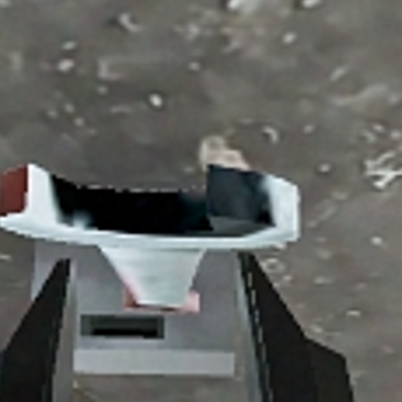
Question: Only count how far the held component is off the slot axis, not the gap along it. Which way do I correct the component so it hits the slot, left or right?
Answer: left
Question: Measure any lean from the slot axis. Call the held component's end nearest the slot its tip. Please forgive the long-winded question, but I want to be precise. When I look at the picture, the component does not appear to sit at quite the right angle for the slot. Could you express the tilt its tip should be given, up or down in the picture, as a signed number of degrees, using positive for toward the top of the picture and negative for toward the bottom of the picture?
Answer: -13°
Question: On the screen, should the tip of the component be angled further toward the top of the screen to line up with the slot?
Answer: No
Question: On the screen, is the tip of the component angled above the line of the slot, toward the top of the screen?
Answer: Yes
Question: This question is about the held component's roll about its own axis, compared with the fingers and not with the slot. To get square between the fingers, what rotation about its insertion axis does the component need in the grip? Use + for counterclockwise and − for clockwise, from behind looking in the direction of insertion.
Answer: 5°
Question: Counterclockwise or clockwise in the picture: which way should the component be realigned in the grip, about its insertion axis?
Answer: counterclockwise
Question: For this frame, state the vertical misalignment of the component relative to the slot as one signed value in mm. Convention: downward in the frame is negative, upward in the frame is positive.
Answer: +4.5 mm
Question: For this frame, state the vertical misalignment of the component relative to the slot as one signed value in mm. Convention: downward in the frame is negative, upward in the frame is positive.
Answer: +4.5 mm
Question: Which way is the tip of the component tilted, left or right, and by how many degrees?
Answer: Left, 2 degrees
